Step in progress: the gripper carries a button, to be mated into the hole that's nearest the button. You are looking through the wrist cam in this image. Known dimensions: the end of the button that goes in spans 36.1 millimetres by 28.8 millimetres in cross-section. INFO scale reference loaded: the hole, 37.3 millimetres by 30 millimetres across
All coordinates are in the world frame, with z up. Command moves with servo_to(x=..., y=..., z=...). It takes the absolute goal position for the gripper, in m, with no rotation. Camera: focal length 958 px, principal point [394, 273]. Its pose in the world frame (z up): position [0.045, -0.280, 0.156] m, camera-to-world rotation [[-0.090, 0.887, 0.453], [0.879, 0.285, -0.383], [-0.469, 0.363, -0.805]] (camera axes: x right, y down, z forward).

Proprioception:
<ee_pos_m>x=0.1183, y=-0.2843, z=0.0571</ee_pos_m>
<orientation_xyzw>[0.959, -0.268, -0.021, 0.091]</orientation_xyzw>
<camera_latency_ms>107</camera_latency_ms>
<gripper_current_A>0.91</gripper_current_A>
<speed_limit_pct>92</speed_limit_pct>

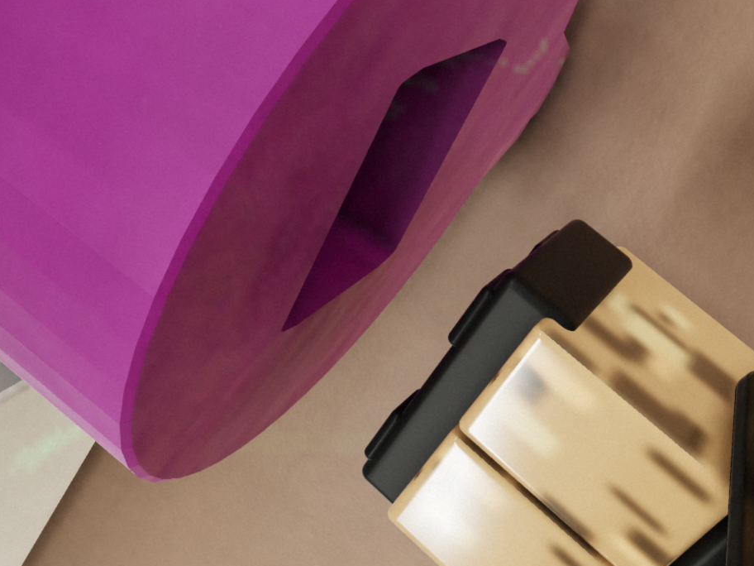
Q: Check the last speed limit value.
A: 92%
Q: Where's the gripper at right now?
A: x=0.1183, y=-0.2843, z=0.0571
